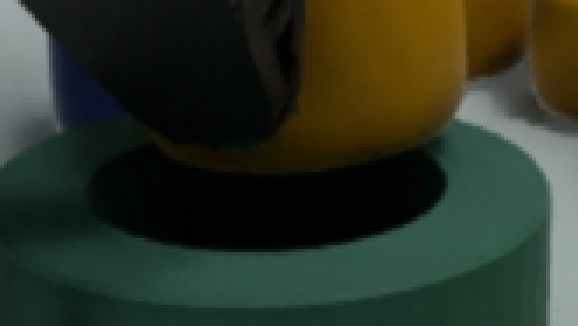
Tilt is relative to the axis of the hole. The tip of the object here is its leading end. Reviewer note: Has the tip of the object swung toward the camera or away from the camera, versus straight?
The tip has swung 2° toward the camera.
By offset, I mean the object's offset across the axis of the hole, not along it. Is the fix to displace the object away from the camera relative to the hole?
No
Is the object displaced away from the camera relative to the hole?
Yes
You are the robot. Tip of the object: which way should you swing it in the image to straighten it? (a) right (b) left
b
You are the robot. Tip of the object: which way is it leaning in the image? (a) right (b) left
a
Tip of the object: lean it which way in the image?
Left
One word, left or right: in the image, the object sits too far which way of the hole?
right
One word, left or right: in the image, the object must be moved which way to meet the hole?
left
